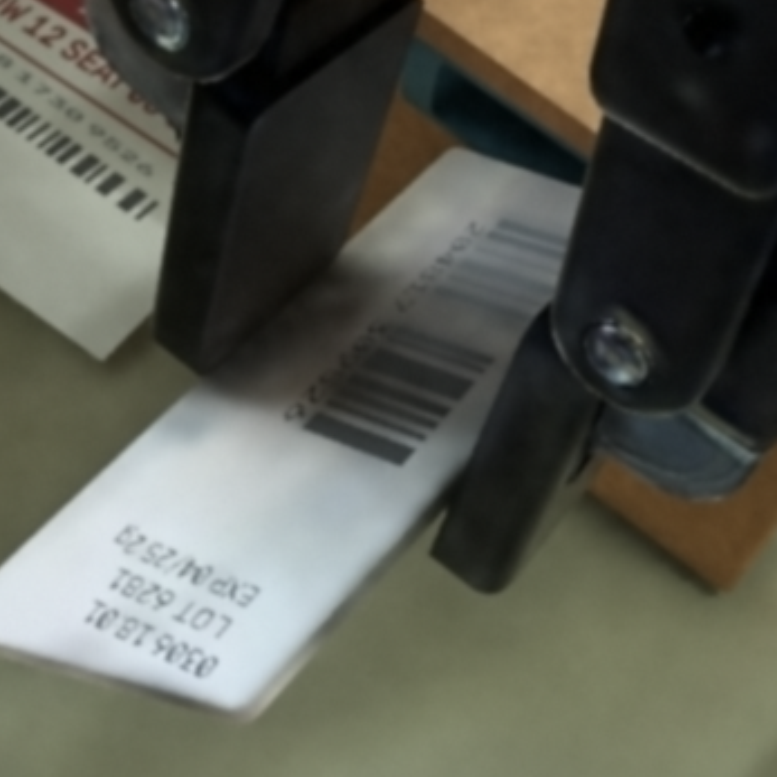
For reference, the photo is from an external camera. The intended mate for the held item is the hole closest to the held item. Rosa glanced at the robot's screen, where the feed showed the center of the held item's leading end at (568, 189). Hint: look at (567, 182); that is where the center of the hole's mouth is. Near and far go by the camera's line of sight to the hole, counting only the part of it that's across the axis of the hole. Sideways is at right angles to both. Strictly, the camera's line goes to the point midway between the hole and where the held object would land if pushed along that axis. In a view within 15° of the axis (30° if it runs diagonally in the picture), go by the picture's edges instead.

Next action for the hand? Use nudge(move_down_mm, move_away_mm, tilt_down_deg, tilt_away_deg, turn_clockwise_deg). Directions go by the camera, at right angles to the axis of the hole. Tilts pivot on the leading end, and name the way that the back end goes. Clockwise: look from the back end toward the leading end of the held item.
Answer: nudge(-0.6, 0.3, -1, 1, 24)
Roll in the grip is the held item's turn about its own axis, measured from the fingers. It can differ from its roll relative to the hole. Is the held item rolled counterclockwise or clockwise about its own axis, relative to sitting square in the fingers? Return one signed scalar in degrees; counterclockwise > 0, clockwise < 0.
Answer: 26
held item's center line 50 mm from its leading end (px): (242, 507)
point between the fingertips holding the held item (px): (377, 404)
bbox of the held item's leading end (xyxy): [453, 142, 691, 239]
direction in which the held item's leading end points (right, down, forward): [0.53, -0.61, 0.59]
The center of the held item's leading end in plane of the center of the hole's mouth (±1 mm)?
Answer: yes
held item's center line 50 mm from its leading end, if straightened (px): (235, 503)
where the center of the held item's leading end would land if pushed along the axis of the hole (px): (572, 185)
